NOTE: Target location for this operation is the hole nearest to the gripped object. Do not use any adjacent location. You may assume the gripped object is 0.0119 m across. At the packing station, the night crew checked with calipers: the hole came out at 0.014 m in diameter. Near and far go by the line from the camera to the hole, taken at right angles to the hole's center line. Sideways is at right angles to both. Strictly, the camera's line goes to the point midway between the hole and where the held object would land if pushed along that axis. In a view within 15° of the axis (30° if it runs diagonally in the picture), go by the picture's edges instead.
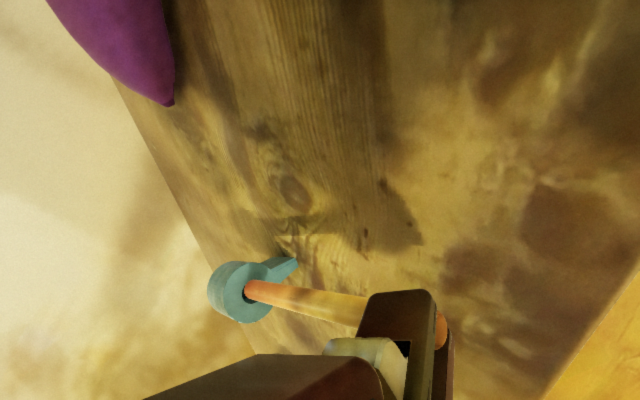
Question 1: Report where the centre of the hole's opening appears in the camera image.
(252, 292)
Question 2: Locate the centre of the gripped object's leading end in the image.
(251, 288)
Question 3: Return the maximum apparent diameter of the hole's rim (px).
23 px
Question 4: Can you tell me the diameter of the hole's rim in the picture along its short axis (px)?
20 px
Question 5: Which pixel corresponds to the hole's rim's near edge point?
(242, 289)
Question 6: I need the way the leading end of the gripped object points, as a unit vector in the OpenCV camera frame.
[-0.63, 0.14, 0.76]
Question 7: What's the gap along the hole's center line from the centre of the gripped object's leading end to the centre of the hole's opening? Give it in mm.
0.1 mm
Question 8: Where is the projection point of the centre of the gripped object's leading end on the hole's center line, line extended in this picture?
(252, 292)
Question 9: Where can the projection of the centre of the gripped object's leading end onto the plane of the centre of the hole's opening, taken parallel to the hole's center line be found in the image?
(251, 288)
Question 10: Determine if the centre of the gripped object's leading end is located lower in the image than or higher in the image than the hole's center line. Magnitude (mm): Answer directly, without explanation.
Higher, 1.9 mm
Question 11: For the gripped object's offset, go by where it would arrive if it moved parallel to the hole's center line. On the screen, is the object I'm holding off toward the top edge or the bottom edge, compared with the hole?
top
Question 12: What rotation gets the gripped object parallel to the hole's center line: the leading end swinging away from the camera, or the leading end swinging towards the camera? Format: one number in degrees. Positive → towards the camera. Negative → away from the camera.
-1
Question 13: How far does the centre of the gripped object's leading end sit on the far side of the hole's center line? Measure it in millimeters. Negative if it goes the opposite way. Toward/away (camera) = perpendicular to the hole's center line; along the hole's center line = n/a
-1.4
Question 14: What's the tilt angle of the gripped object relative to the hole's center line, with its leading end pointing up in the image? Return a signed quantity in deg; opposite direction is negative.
-1
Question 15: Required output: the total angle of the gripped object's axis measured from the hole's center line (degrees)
1°
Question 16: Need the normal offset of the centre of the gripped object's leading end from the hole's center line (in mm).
2.4 mm
